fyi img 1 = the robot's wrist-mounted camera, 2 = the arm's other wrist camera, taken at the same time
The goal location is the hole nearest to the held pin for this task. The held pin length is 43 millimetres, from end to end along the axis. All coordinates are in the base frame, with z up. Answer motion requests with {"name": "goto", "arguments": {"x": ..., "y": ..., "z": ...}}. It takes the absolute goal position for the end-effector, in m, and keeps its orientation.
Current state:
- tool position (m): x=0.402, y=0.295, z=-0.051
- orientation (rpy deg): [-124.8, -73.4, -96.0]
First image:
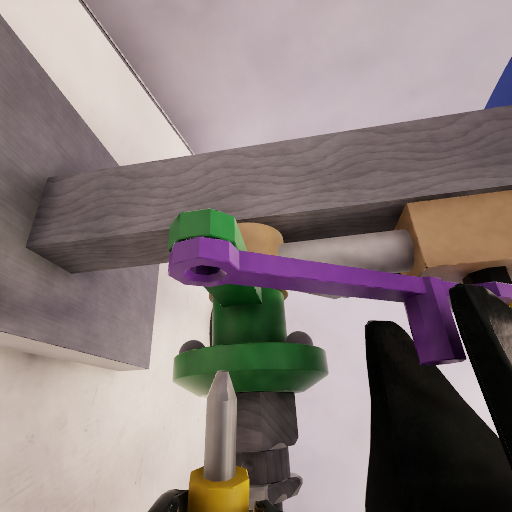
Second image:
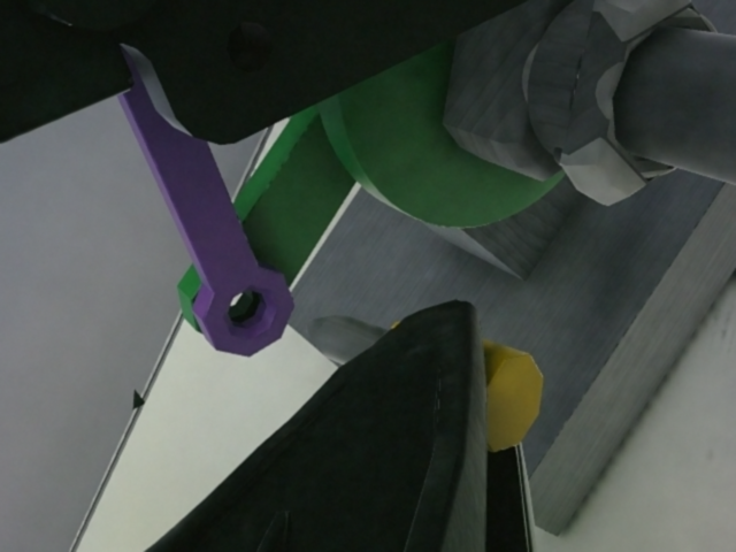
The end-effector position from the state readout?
x=0.402, y=0.295, z=-0.051
